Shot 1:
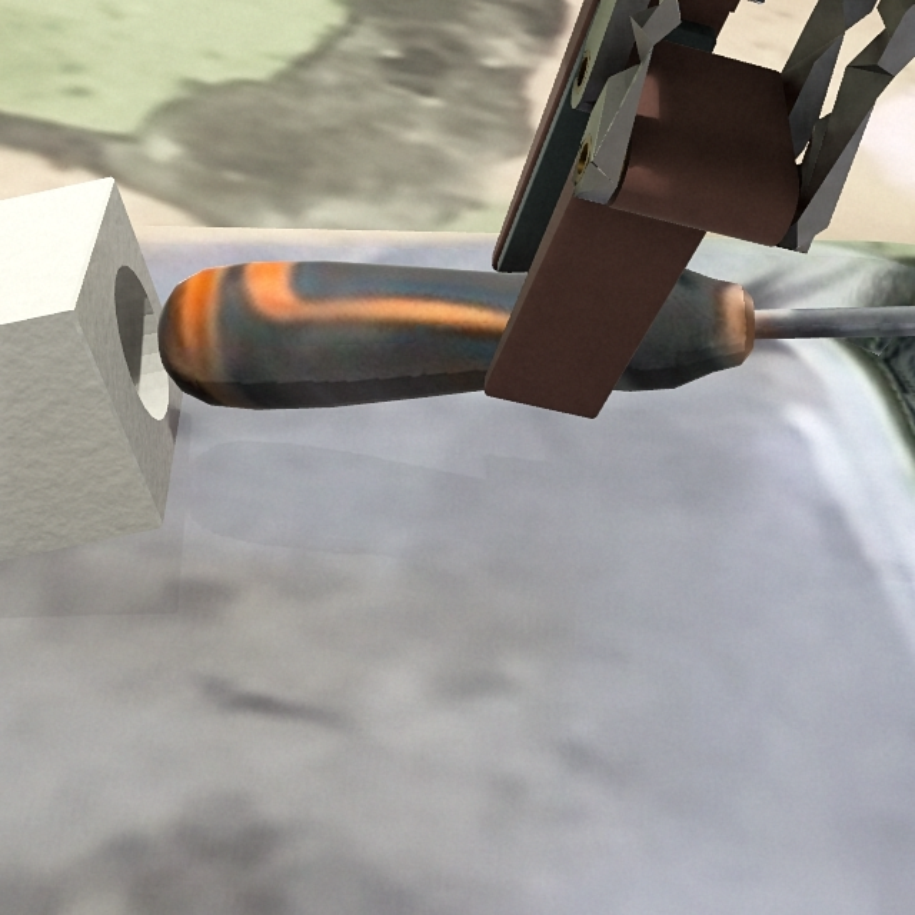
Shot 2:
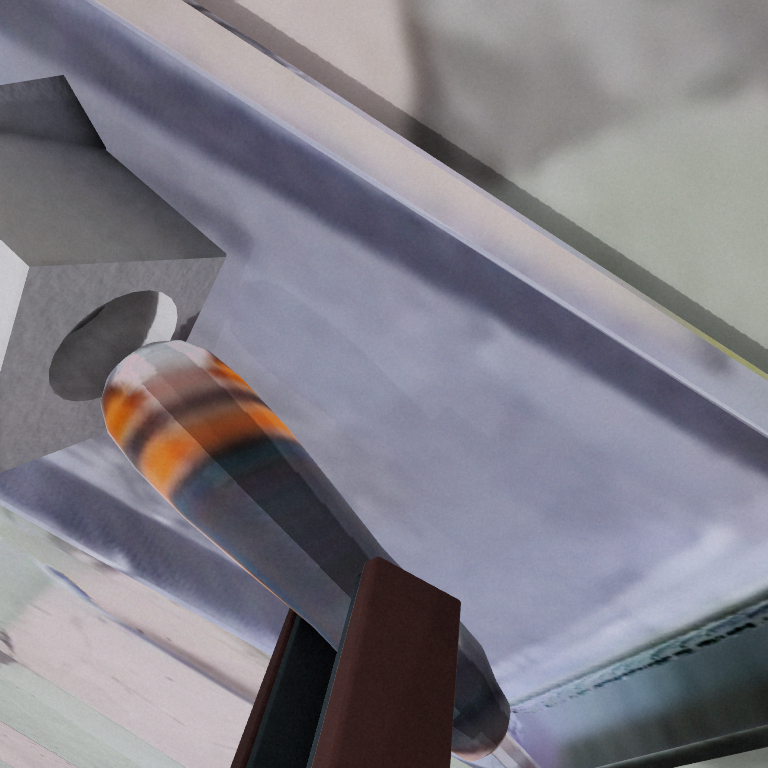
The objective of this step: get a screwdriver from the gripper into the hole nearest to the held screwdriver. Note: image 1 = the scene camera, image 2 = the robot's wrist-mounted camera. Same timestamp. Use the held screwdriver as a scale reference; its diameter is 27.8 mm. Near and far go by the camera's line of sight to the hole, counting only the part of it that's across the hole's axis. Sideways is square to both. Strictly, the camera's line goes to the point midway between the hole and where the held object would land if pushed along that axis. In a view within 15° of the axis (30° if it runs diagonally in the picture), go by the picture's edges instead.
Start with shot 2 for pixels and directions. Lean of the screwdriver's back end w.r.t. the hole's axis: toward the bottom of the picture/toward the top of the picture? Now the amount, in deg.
3 degrees down
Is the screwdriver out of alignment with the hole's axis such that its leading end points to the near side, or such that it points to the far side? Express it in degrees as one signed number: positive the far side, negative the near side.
-11
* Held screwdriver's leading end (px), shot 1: (164, 338)
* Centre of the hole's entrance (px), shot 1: (143, 343)
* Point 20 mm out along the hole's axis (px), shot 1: (244, 321)
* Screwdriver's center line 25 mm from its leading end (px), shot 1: (293, 335)
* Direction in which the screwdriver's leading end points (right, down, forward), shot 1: [-0.99, 0.02, 0.10]
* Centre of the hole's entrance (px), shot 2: (118, 347)
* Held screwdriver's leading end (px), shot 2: (132, 361)
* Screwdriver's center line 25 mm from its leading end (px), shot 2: (214, 446)
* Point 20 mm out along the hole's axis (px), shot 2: (183, 408)
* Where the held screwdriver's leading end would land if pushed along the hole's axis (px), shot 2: (118, 348)
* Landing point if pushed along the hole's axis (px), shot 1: (142, 343)
